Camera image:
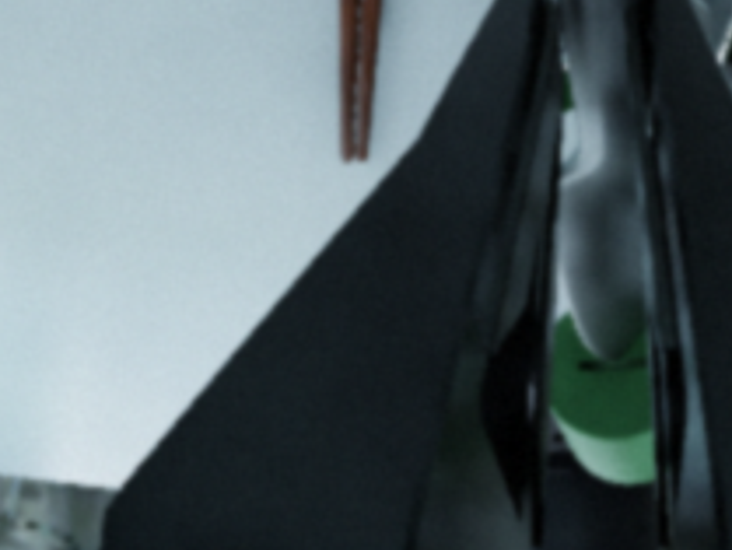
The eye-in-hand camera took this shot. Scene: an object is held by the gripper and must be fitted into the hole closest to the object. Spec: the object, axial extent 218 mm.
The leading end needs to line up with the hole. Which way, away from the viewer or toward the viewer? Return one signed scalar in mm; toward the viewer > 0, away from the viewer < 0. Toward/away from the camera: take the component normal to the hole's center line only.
+0.1

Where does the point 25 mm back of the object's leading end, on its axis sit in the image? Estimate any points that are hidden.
(610, 327)

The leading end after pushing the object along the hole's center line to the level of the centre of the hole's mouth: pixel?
(614, 364)

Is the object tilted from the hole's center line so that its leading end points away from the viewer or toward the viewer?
away

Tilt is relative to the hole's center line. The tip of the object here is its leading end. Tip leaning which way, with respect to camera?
Away from the camera.

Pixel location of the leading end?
(613, 360)

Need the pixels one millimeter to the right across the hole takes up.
4.3

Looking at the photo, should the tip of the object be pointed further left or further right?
It should be pointed further right.

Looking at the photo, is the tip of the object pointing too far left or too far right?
It's pointing too far left.

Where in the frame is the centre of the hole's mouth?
(615, 364)

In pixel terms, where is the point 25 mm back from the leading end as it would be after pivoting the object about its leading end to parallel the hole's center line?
(603, 324)

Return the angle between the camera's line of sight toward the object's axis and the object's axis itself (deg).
16
